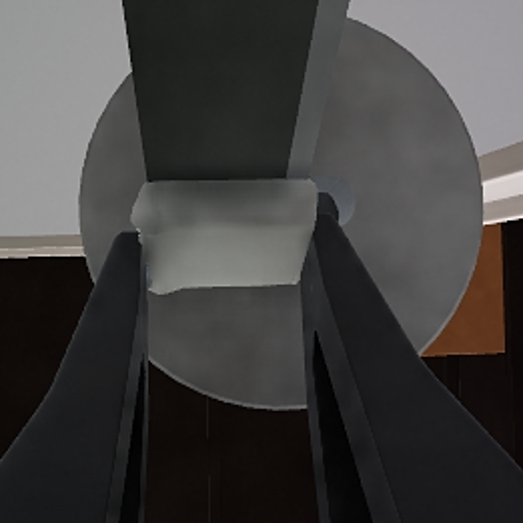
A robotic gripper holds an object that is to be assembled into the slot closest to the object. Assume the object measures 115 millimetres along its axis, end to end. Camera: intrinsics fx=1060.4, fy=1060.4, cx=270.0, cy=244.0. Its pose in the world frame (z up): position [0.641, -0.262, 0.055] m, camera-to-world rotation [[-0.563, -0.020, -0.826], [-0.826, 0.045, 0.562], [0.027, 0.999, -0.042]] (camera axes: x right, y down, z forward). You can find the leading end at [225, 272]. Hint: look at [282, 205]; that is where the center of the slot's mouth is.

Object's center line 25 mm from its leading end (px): [229, 209]
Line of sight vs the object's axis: 17.4°
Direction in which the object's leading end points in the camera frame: [-0.06, 0.32, 0.94]
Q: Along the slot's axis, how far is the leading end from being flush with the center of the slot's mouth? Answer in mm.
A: Can't tell exactly from nearly end-on: probably 18 to 37 mm. A side view would help.
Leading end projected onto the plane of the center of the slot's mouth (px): [228, 275]
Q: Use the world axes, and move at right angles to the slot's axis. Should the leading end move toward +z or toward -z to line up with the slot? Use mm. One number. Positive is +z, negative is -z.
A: -11.9
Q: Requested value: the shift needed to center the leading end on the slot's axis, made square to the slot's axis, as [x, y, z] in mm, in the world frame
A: [-5.7, -7.9, -11.9]
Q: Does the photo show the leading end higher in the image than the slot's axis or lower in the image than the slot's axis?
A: Lower
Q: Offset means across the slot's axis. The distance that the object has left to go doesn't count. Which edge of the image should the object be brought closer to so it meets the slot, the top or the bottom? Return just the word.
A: top
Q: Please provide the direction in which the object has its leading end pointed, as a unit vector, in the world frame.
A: [-0.75, 0.59, 0.28]
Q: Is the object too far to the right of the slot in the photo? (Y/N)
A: N
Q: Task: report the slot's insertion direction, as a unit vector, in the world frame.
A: [-0.81, 0.59, 0.00]
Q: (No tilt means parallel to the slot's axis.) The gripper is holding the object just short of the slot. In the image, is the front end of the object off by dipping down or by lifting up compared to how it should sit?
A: down
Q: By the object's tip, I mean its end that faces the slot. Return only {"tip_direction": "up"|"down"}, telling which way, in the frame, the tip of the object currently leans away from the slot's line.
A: {"tip_direction": "down"}
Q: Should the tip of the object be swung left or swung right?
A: It should be swung right.
